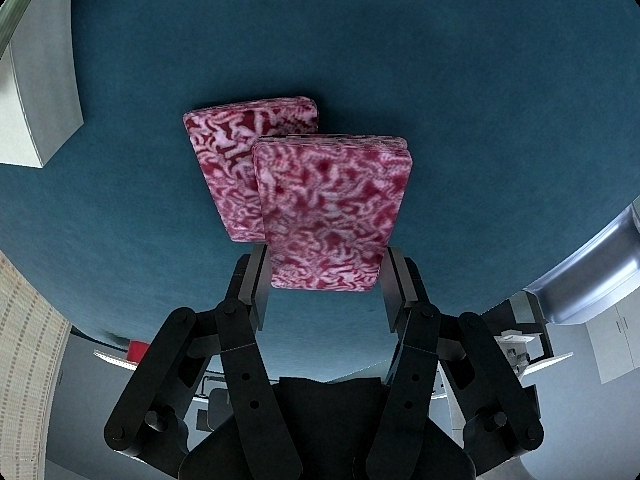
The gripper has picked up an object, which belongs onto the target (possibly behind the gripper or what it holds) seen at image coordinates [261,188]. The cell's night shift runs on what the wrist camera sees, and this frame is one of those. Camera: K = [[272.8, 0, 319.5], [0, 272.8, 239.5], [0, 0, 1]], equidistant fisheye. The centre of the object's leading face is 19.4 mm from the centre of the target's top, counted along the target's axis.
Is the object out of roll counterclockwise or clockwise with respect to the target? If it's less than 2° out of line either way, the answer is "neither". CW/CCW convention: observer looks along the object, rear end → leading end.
neither

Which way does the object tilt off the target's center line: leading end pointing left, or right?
Right

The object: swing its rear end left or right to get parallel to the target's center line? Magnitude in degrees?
2° right

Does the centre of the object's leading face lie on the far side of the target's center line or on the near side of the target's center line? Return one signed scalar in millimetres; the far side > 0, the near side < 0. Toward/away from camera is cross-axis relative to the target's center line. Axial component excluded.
0.9

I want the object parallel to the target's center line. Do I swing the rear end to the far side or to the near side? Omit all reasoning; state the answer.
Far side

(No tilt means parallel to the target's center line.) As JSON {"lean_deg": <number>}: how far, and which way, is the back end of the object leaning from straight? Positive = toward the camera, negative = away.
{"lean_deg": 6}

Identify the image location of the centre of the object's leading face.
(328, 224)

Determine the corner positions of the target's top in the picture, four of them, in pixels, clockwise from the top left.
(181, 118), (317, 103), (322, 240), (230, 242)

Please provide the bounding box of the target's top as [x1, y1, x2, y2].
[181, 103, 322, 242]

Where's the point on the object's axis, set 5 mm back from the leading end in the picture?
(328, 231)

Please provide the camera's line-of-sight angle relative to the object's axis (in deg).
43

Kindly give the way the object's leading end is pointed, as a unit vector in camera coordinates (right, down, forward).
[0.01, -0.72, 0.69]

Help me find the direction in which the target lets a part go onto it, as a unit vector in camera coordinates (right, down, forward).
[0.00, -0.79, 0.61]

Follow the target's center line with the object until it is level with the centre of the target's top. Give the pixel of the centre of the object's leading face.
(327, 195)
